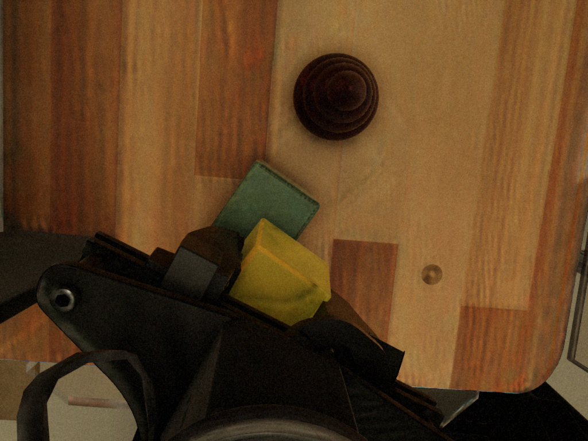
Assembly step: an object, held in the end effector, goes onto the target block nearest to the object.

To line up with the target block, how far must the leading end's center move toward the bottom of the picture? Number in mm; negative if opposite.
-5

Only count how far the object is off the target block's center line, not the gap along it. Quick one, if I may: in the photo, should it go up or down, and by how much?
Up, 5 mm

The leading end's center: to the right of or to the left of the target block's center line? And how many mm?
right, 11 mm

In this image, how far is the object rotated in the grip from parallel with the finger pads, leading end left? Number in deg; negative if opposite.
0

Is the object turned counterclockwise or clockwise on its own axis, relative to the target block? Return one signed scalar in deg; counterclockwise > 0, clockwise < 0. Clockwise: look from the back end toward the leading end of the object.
-2

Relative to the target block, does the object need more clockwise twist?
No.

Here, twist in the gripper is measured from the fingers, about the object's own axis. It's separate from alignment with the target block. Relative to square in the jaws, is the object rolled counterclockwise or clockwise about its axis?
clockwise

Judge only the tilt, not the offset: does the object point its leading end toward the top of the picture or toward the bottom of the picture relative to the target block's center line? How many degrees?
up, 8°
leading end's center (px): [271, 271]
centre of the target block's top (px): [241, 250]
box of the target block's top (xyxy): [163, 159, 322, 336]
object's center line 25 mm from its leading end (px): [268, 302]
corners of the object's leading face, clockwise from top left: [262, 216], [329, 263], [279, 322], [214, 278]
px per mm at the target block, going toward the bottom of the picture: 2.6
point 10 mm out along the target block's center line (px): [240, 256]
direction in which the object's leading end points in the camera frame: [0.00, -0.29, 0.96]
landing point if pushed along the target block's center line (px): [271, 263]
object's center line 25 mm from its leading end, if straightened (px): [270, 291]
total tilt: 8°
